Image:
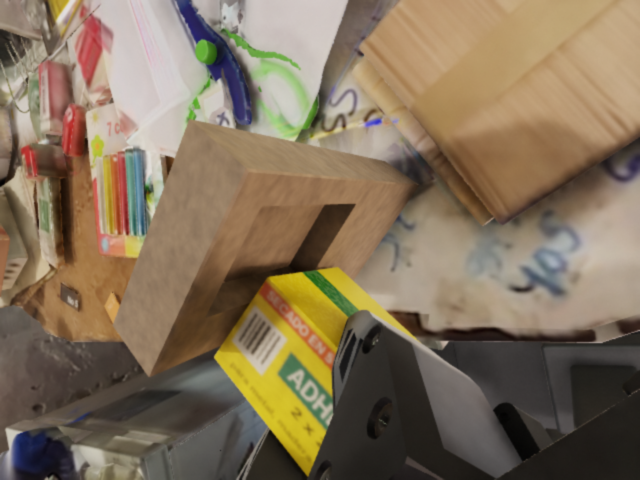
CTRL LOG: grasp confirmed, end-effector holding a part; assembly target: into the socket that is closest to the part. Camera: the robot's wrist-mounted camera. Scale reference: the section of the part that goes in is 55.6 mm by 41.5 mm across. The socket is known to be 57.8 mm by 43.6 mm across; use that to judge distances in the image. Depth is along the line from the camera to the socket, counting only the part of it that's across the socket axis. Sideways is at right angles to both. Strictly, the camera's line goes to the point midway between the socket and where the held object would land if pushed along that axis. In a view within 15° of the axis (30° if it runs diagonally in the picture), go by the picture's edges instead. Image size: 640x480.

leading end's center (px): [281, 305]
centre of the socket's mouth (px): [289, 254]
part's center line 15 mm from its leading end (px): [305, 330]
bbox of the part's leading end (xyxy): [212, 265, 335, 357]
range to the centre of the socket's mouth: 13.5 cm
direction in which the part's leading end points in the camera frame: [-0.70, -0.60, 0.38]
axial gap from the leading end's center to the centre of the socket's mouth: 1.0 mm
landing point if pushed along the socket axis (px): [279, 304]
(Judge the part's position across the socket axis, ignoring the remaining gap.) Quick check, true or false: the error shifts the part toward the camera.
False
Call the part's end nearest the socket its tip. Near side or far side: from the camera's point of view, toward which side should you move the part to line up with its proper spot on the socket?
Near side
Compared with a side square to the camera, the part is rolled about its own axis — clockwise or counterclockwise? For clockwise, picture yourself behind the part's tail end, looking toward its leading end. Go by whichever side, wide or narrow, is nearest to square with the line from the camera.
counterclockwise
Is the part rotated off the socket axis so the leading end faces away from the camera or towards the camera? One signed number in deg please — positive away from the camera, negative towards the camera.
0.8
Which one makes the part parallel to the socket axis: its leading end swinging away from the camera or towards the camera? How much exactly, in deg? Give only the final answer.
0.8 degrees towards
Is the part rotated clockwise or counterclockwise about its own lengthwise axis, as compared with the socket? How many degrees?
6.7 degrees clockwise
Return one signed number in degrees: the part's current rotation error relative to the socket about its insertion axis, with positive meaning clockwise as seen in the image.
6.7
